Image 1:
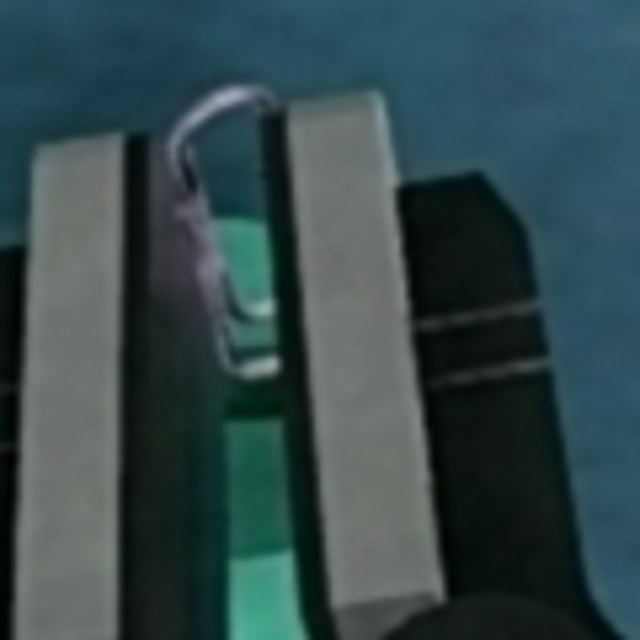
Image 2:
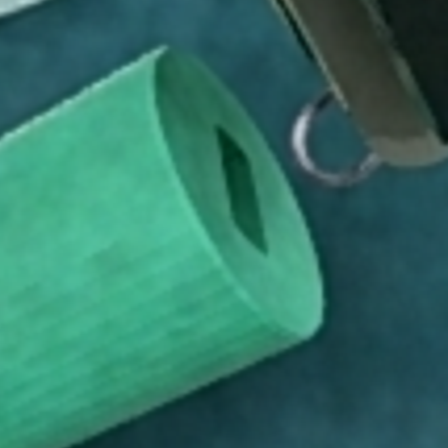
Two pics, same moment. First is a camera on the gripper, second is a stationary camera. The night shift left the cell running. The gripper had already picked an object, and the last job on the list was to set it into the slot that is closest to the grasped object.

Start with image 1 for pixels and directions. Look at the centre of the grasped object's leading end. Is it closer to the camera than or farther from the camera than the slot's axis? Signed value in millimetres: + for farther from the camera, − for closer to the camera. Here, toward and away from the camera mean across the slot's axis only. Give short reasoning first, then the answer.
Image 1: leading end at (288, 362), slot at (222, 383)
Image 2: leading end at (299, 169), slot at (241, 189)
Let g be the gap along the axis, d the offset away from image 1's camera, and s the offset to the right in image 1
s ≈ 4.1 mm
In image 1 it looks 1.7 mm out along the axis: 0.56 g + 0.83 d - 0.02 s = 1.7
In image 2 it looks 4.8 mm out along the axis: 0.96 g + 0.17 d - 0.23 s = 4.8
Solving: g = 6.4 mm, d = -2.1 mm
=> -2.1

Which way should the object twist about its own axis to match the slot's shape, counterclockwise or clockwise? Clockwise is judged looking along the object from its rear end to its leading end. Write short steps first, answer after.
Across its leading end, its midline runs from (247, 385) to (330, 340)
Matched to the slot, that would run from (242, 369) to (335, 356)
So it's rolled about 23° counterclockwise
=> clockwise

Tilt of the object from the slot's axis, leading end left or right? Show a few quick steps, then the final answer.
Leading end at (288, 362)
20 mm back along its center line: (233, 190)
If it were straight, that would be at (312, 168)
The difference has a component of 76.9 px left
At about 17.39 px/mm, that's 76.9 / 17.39 = 4.4 mm
Its rear end leans asin(4.4 / 20) = 13° that way, so its leading end points right
=> right

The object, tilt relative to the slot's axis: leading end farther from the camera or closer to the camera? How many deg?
farther, 5°
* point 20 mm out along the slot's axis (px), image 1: (239, 198)
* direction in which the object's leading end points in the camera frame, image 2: [-0.72, 0.60, 0.35]
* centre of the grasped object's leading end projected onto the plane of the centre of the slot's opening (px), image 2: (230, 204)
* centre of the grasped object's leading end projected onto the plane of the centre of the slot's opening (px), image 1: (282, 417)

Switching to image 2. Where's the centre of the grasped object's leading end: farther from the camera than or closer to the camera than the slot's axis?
closer

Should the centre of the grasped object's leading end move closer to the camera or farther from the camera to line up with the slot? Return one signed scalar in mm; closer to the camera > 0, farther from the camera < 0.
-4.6

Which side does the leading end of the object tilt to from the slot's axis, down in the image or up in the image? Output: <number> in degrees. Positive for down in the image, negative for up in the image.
12
